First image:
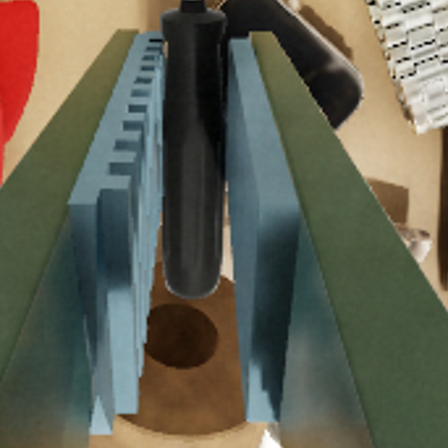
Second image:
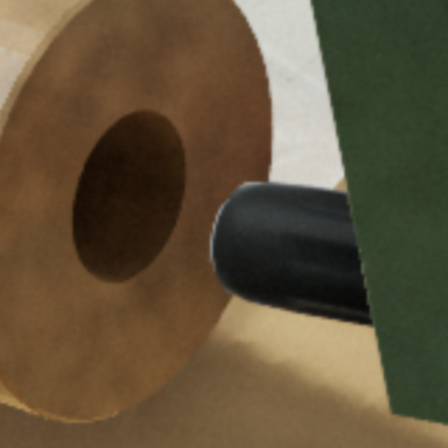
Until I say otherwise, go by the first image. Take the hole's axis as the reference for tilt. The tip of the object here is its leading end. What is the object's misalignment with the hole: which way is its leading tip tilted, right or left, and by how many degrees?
Right, 10 degrees
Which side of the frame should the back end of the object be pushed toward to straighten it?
Right
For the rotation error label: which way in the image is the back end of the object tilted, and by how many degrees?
Left, 10°
